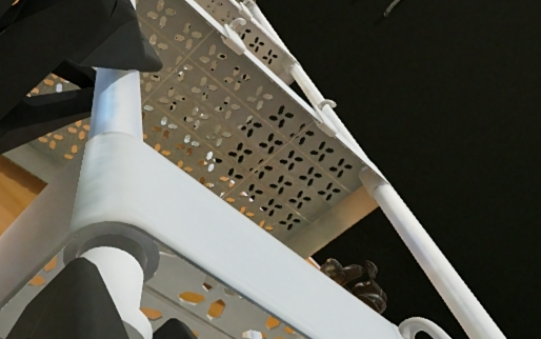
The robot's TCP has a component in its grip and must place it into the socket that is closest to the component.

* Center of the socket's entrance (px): x=111, y=260
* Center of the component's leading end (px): x=110, y=268
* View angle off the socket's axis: 46°
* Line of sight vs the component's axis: 51°
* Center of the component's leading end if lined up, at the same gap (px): x=110, y=270
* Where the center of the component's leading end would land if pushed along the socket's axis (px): x=110, y=258

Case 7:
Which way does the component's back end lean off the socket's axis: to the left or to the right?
Left

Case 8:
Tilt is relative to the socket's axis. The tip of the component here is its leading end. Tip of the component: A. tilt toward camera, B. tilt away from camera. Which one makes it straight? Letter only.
B

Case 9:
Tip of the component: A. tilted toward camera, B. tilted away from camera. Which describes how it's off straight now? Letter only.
A

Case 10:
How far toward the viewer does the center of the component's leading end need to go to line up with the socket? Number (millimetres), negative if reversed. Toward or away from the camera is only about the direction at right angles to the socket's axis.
-0.6

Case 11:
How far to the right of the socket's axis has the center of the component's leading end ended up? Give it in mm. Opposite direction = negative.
-0.2
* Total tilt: 9°
